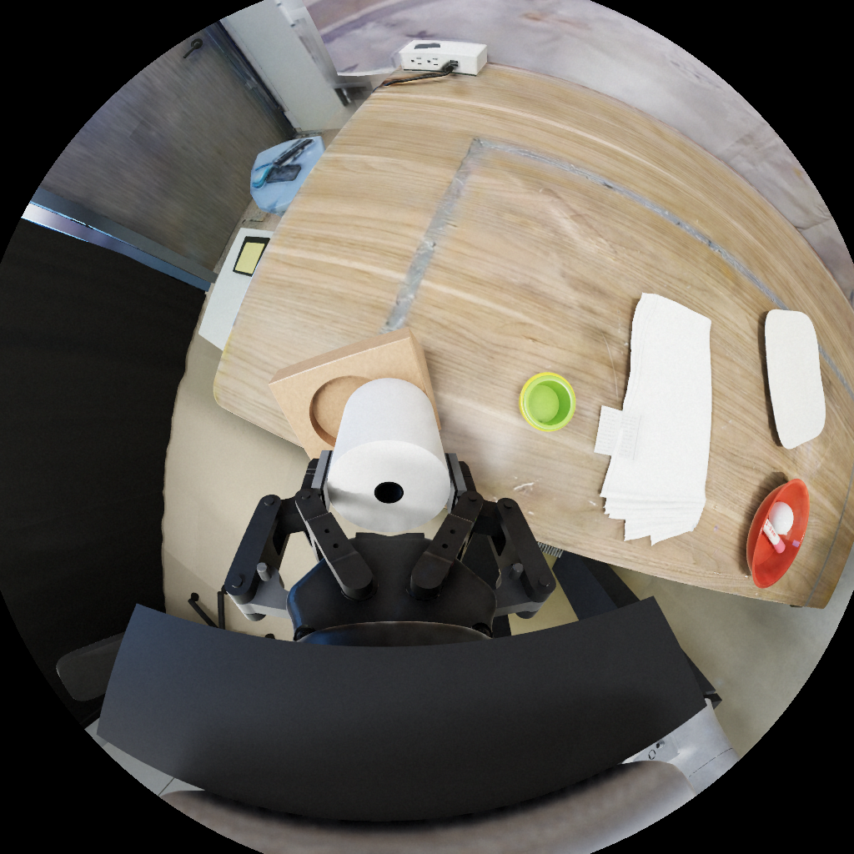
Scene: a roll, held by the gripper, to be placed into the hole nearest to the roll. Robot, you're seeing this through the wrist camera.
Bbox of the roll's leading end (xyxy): [343, 377, 433, 456]
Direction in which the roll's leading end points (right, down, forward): [-0.10, -0.52, 0.85]
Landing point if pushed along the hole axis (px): x=388, y=416
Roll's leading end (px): x=388, y=420
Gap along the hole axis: 5 mm
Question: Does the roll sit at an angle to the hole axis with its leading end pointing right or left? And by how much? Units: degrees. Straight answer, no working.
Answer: Right, 1°
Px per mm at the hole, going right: 1.3
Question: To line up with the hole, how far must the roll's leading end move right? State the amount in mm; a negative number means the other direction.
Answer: -28
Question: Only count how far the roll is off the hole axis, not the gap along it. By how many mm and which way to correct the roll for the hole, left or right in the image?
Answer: 28 mm left
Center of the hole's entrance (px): x=353, y=416
